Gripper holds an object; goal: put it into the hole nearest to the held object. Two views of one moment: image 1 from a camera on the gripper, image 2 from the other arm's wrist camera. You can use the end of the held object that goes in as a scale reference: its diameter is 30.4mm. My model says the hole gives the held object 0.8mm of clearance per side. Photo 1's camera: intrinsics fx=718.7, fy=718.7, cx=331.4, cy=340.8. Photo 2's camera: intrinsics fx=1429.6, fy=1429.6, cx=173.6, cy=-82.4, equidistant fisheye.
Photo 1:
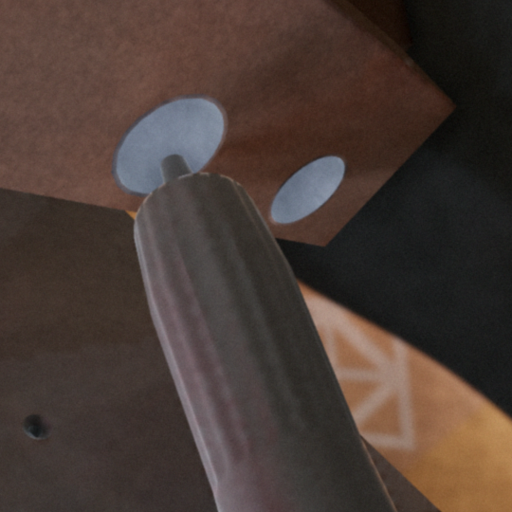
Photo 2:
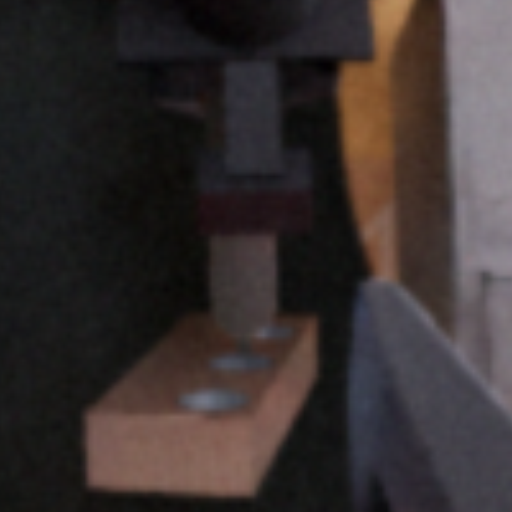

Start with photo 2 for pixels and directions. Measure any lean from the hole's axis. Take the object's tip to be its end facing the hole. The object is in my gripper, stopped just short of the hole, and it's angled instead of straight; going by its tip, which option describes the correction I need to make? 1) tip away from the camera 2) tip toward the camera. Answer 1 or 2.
2
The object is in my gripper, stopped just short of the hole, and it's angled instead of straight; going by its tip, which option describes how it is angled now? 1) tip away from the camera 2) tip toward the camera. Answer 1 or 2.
1
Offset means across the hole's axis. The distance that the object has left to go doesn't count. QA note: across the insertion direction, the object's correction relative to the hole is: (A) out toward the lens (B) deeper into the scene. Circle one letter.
B
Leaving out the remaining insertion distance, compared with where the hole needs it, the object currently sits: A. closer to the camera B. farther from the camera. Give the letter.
A
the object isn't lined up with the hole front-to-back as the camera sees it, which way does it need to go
back, away from the camera
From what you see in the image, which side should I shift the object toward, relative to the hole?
The left
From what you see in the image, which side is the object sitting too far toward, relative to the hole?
The right
